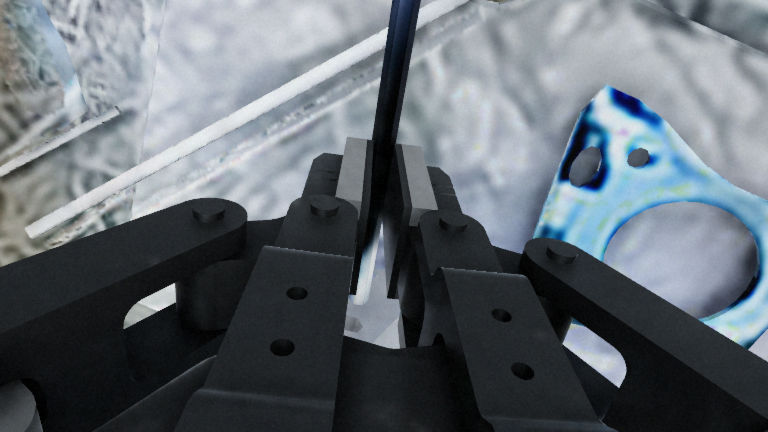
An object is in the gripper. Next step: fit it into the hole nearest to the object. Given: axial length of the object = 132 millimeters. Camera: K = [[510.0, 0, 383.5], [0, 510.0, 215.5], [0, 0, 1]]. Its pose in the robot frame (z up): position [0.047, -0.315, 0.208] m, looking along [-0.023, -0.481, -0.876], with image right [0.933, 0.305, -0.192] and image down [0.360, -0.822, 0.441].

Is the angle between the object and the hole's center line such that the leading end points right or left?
right

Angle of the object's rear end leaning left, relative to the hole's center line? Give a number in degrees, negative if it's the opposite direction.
9

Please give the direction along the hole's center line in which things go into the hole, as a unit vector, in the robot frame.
[0.00, -1.00, 0.00]

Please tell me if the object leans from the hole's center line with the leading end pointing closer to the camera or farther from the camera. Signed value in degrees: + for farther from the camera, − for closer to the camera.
5

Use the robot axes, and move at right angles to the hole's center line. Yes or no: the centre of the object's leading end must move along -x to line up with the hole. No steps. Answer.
no

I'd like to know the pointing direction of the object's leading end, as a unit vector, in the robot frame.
[0.15, -0.99, -0.09]

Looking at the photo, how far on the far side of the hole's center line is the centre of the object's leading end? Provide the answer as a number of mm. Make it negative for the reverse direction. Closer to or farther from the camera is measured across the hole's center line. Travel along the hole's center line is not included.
5.2

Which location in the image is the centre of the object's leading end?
(358, 298)

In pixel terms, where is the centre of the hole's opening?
(351, 323)

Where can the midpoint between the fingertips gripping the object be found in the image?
(377, 188)

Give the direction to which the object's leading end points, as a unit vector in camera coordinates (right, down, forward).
[-0.15, 0.83, 0.55]

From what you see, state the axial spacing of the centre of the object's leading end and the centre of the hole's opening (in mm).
5.6 mm

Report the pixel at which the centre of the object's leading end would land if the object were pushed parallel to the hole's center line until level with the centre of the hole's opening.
(353, 312)

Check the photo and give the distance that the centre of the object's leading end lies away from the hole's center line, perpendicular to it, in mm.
5.3 mm
